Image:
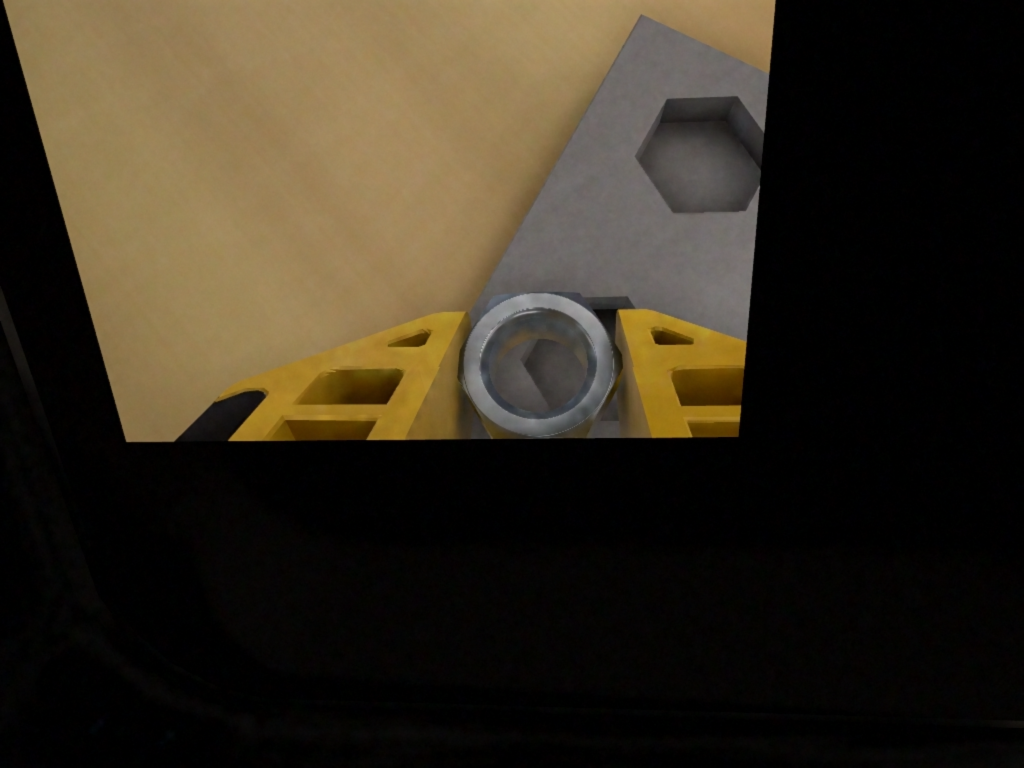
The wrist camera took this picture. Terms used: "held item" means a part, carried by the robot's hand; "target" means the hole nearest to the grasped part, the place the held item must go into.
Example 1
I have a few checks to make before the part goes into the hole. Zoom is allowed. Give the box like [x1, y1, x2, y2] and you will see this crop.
[300, 260, 690, 650]
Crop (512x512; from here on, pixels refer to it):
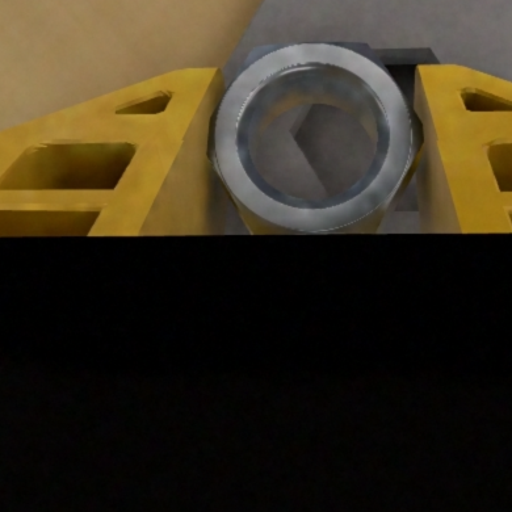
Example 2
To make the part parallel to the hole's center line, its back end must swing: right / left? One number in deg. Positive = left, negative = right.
-1
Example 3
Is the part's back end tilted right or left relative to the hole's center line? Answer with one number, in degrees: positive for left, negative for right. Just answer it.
1
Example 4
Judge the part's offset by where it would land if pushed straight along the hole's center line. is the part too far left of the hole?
yes
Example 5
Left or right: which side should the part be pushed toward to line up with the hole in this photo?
right
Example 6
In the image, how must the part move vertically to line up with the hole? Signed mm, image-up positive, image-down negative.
+7.8 mm
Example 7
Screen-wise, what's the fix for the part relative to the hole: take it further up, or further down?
Take it further up on the screen.
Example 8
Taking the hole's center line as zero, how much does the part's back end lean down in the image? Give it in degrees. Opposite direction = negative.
-8
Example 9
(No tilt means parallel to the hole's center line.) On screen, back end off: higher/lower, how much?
Higher, 8°
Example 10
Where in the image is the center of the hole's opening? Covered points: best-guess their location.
(385, 129)
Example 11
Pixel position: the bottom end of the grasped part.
(315, 163)
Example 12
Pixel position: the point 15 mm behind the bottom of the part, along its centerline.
(311, 124)
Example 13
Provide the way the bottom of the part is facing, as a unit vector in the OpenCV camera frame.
[0.07, 0.28, 0.96]
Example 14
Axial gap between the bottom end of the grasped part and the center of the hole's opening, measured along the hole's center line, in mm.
Hard to tell when looking along the axis: probably 15 to 29 mm. A side view would help.
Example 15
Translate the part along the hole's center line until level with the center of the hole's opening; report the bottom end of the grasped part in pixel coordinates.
(316, 183)
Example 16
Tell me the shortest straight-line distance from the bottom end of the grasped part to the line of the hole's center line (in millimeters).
12.5 mm
